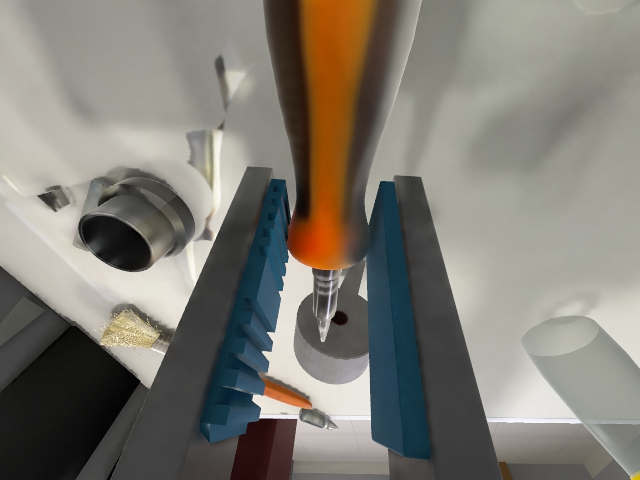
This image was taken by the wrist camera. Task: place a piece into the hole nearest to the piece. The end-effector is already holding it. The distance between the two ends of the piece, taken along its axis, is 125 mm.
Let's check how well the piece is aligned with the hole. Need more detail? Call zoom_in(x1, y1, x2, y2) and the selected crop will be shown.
zoom_in(270, 280, 410, 420)
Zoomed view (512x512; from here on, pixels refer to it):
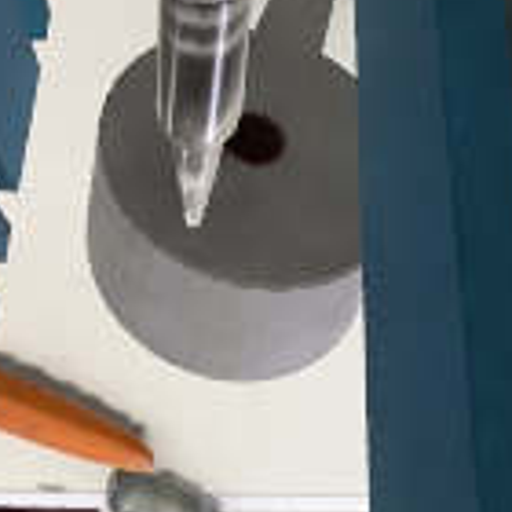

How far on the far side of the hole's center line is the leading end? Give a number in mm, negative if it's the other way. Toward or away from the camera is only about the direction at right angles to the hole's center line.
-17.3

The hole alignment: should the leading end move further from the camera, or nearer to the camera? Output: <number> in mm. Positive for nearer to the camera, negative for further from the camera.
-17.3

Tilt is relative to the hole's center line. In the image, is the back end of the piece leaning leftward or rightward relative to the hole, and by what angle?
Leftward, 6°

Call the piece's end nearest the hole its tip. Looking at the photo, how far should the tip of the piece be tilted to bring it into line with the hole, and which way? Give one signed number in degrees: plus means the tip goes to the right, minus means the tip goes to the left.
-6°

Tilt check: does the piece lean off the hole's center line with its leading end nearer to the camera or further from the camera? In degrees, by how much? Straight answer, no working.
2° further

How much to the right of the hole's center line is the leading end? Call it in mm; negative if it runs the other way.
-4.2

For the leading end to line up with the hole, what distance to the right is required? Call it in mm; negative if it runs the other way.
4.2
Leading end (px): (193, 220)
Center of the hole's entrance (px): (253, 138)
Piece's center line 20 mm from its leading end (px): (200, 91)
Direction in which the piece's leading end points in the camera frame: [-0.02, 0.82, 0.56]
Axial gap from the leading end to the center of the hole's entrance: 5.6 mm
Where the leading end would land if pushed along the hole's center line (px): (186, 250)
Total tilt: 6°
